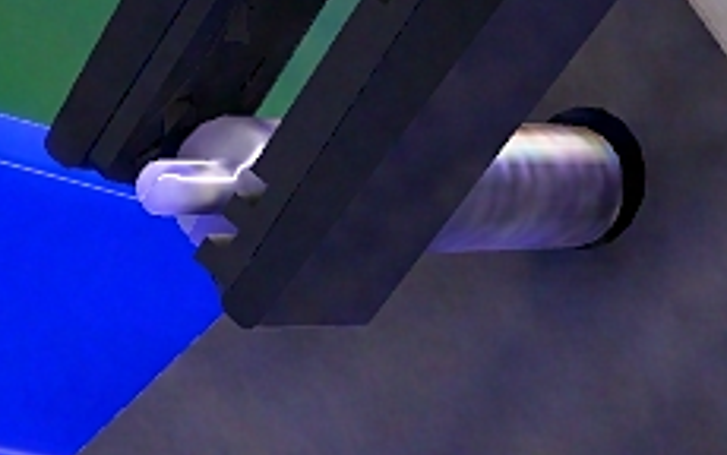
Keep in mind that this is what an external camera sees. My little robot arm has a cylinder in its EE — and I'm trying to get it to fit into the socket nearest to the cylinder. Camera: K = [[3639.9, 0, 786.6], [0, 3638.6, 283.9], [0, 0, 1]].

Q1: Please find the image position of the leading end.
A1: (573, 186)
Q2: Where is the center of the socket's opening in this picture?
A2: (582, 178)
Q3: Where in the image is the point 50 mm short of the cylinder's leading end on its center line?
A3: (265, 188)
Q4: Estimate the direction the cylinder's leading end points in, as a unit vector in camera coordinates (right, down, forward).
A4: [0.41, -0.03, 0.91]
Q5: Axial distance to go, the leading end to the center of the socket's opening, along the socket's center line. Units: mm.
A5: 1.5 mm
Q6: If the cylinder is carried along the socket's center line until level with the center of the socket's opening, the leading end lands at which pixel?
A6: (582, 186)
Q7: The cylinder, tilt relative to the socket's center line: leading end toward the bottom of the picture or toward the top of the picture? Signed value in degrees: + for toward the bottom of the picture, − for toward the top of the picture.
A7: -3
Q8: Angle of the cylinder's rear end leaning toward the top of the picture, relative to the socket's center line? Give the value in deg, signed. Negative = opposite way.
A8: -3
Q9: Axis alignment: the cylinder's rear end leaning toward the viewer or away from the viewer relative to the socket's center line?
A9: Toward
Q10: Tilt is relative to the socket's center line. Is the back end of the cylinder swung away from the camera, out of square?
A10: No
